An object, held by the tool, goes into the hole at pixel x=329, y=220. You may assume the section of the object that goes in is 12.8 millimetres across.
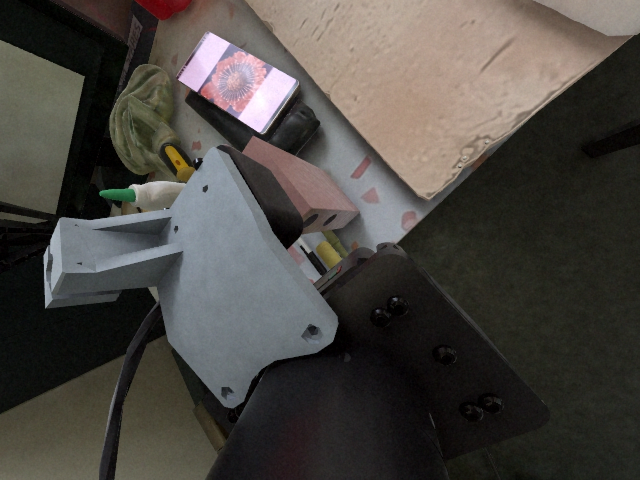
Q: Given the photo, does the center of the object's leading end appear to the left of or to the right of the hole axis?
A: Left
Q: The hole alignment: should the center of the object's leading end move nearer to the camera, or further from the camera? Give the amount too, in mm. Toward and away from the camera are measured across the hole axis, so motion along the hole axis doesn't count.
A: Hard to tell from this view: somewhere between 10 mm nearer and 4 mm further. I'd look again from closer, or from another side.
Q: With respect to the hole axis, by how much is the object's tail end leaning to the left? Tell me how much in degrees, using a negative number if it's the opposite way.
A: -1
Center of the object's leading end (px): (320,244)
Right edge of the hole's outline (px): (336,214)
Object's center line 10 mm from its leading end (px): (327,254)
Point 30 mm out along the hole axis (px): (353,249)
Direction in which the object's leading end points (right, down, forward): [-0.62, -0.76, 0.21]
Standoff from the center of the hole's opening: 10 mm
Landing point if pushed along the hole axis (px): (313,235)
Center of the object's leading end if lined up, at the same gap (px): (337,229)
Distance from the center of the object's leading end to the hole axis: 19 mm
